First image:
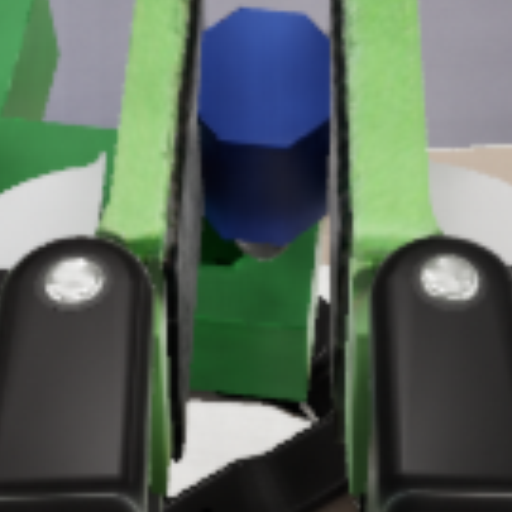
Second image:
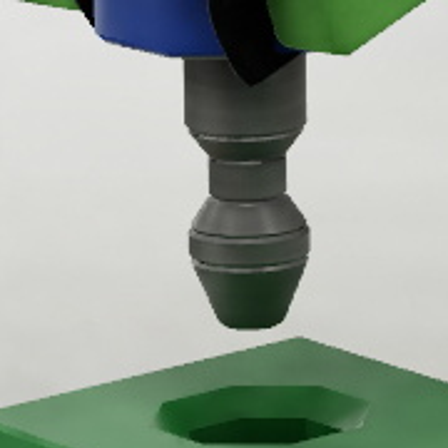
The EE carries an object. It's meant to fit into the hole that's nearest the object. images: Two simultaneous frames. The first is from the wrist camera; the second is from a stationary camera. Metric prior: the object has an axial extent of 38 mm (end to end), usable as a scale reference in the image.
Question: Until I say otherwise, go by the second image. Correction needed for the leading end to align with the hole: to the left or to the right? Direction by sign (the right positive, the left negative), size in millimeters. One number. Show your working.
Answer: Leading end at [251, 324], hole at [260, 414]
Gap along the axis ≈ 3.3 mm
Pushed straight in, it lands at [253, 380]
Its miss has a component of 5.7 px to the left
Scale that way ≈ 17.56 px/mm
Offset = 5.7 / 17.56 = 0.3 mm
Final answer: +0.3
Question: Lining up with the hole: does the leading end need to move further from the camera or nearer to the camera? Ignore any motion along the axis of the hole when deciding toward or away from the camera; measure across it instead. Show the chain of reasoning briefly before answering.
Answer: The second image: leading end at [251, 324], hole at [260, 414]
The first image: leading end at [263, 246], hole at [219, 224]
Let g be the gap along the axis, d the offset away from the second image's camera, and s the offset to the right in the second image
s ≈ -0.3 mm
In the second image it looks 5.2 mm out along the axis: 0.96 g + 0.28 d = 5.2
In the first image it looks -3.0 mm out along the axis: 0.48 g - 0.66 d - 0.58 s = -3.0
Solving: g = 3.3 mm, d = 7.2 mm
Final answer: nearer
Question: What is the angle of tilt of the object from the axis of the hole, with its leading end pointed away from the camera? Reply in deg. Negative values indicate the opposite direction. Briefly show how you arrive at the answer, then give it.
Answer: If it were straight, the object would be seen about 75° from end-on
It's seen about 77° from end-on
Its upper end leans 77 - 75 = 2° further from the camera, so its leading end points nearer to the camera
Final answer: -2
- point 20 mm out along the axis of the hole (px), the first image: [212, 136]
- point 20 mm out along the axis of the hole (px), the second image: [247, 70]
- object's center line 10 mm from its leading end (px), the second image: [246, 153]
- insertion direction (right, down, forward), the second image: [0.04, 0.94, 0.33]
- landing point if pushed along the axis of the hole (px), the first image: [263, 260]
